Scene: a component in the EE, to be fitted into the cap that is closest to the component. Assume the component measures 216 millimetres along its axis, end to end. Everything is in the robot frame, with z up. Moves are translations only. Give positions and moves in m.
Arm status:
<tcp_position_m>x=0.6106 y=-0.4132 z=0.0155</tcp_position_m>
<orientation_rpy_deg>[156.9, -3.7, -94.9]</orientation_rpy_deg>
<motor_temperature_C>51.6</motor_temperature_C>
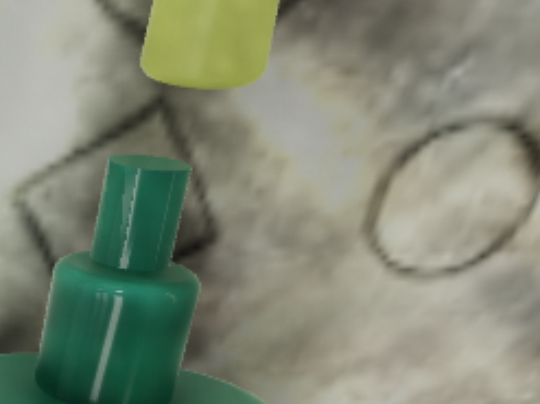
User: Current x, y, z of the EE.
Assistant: x=0.6106 y=-0.4132 z=0.0155

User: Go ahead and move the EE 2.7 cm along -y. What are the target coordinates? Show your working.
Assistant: Now at x=0.6106 y=-0.4132 z=0.0155
Move by x=0.0000 y=-0.0270 z=0.0000
x: 0.6106 + 0.0000 = 0.6106
y: -0.4132 - 0.0270 = -0.4402
z: 0.0155 + 0.0000 = 0.0155
Final answer: x=0.6106 y=-0.4402 z=0.0155
